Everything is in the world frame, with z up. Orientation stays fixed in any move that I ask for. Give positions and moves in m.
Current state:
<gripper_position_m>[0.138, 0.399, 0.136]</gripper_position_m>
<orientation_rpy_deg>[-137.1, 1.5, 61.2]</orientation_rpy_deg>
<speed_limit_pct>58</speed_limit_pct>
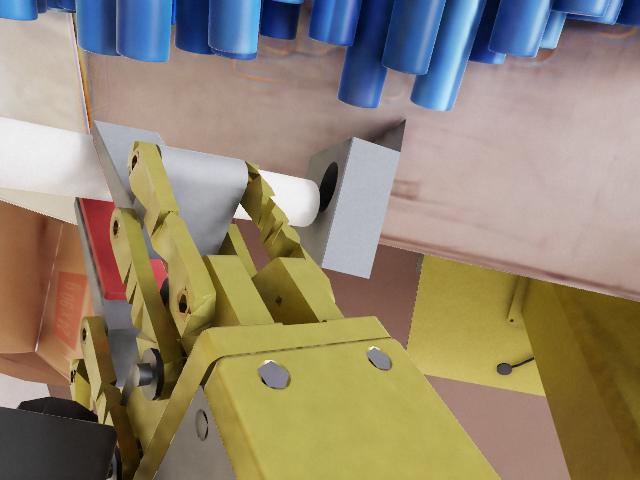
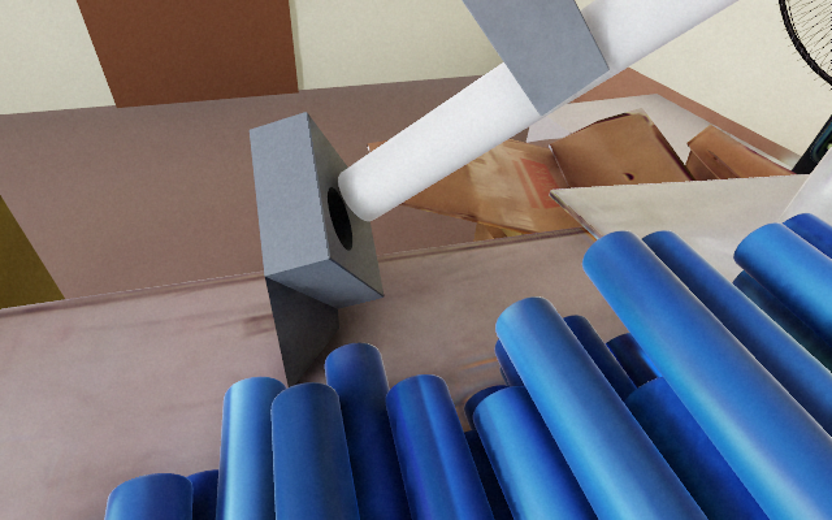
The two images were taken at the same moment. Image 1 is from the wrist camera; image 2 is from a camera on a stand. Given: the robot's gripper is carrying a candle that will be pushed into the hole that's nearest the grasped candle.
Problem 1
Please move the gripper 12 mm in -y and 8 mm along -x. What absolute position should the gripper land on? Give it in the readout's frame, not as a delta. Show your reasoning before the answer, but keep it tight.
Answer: Now at [0.138, 0.399, 0.136]
Move by [-0.008, -0.012, 0.000]
x: 0.138 - 0.008 = 0.130
y: 0.399 - 0.012 = 0.387
z: 0.136 + 0.000 = 0.136
Final answer: [0.130, 0.387, 0.136]

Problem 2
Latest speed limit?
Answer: 58%
